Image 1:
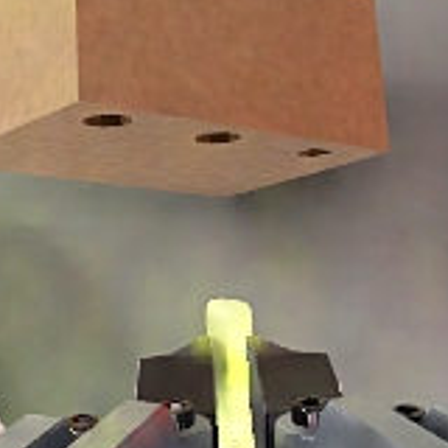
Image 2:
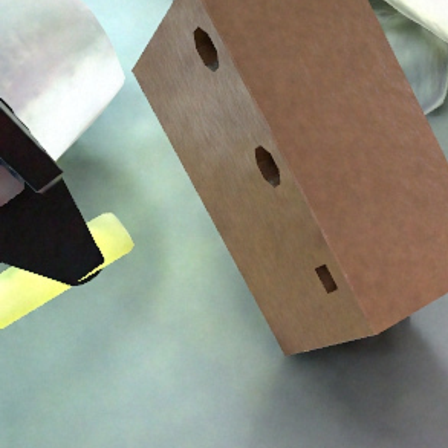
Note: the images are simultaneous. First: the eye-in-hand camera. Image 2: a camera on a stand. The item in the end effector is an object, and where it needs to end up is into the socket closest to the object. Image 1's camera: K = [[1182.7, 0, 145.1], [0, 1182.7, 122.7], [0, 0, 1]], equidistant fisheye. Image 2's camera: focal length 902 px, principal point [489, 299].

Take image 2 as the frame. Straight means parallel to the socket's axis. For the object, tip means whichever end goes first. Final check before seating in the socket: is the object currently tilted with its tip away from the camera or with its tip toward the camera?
It is tilted with its tip 9° toward the camera.
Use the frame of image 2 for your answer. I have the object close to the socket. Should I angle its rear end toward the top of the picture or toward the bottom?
Top
